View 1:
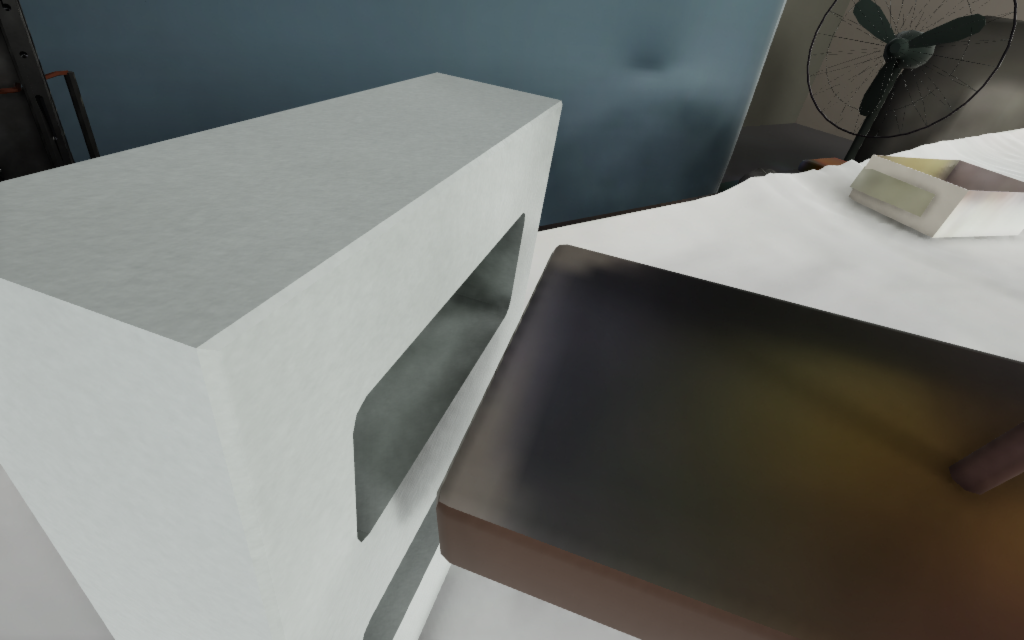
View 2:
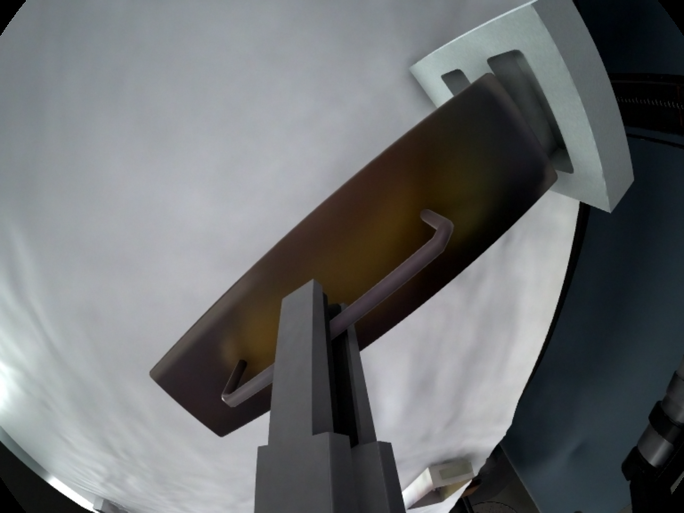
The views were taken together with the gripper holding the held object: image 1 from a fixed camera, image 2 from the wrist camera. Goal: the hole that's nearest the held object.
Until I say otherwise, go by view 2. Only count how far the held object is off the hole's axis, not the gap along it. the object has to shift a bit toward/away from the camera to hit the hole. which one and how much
toward, 7 mm

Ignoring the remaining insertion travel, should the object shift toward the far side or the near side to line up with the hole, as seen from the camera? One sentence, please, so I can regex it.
It should shift toward the near side.

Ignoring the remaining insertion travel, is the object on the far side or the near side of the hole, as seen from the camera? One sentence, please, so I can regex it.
It is on the far side.

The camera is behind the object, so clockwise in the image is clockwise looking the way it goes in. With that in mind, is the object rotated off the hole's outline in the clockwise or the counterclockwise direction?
It's rotated off in the counterclockwise direction.

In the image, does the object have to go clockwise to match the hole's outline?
Yes.

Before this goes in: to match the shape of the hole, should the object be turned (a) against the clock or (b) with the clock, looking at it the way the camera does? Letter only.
b
